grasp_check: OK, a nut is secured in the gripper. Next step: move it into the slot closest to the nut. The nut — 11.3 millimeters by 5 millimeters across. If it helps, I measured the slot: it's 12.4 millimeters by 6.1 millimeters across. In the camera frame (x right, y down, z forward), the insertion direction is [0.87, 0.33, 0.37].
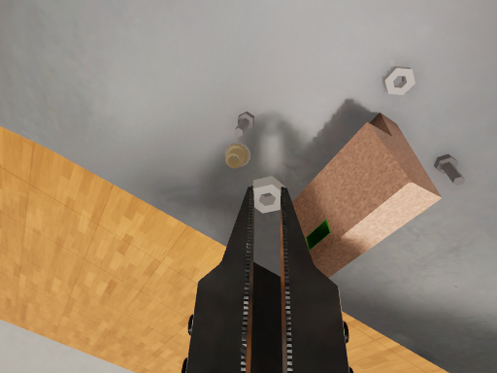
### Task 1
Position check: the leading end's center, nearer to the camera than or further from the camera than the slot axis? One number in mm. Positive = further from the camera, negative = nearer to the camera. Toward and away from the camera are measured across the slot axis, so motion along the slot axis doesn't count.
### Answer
-4.9
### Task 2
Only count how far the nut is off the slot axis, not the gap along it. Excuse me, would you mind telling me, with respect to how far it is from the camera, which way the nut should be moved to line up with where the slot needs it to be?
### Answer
Farther from the camera
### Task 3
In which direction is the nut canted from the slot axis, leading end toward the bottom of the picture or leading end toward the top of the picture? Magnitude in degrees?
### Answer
15° down
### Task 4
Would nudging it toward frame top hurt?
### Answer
Yes
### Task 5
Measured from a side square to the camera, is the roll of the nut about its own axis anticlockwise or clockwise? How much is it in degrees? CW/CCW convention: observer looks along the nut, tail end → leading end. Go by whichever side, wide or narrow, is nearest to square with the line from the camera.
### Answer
29° clockwise
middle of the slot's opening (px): [317, 235]
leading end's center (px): [280, 205]
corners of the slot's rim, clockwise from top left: [306, 237], [325, 220], [329, 232], [309, 249]
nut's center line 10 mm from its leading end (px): [259, 189]
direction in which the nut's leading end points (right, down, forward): [0.74, 0.57, 0.36]
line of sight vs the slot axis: 52°
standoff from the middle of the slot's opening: 23.3 mm
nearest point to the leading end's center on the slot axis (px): [268, 218]
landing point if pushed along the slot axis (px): [330, 223]
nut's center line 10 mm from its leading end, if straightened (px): [256, 196]
